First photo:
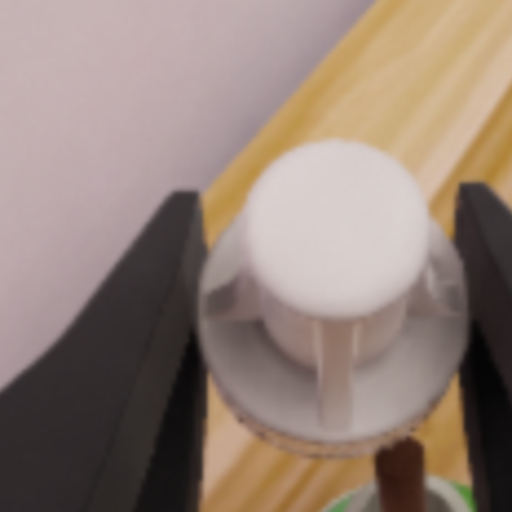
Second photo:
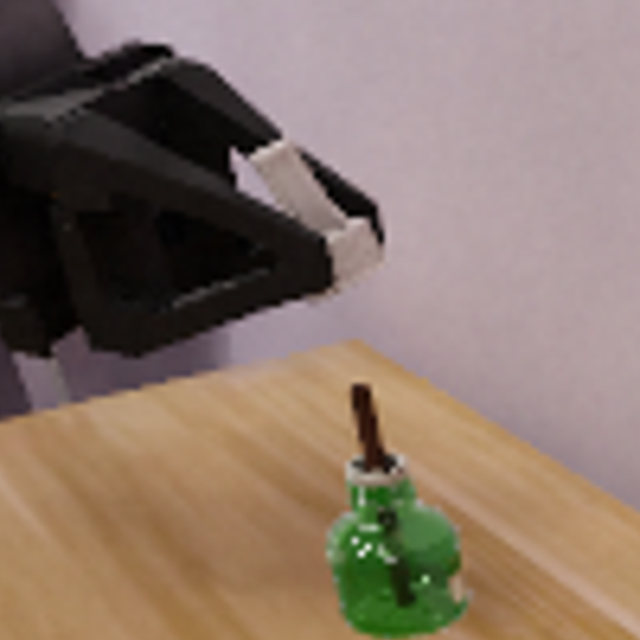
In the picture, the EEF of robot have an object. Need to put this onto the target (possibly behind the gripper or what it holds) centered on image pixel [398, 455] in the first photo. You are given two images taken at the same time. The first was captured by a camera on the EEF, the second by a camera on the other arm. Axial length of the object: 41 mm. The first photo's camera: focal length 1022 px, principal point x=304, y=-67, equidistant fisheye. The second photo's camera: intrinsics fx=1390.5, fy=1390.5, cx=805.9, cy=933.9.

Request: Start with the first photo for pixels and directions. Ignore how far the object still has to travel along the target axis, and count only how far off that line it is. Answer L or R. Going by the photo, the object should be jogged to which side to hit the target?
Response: R

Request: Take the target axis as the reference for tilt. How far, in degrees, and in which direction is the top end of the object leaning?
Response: 3° to the right

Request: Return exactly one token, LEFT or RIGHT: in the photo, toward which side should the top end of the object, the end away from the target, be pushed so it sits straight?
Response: LEFT

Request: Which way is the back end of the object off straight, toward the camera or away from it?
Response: Toward the camera, by 23°.
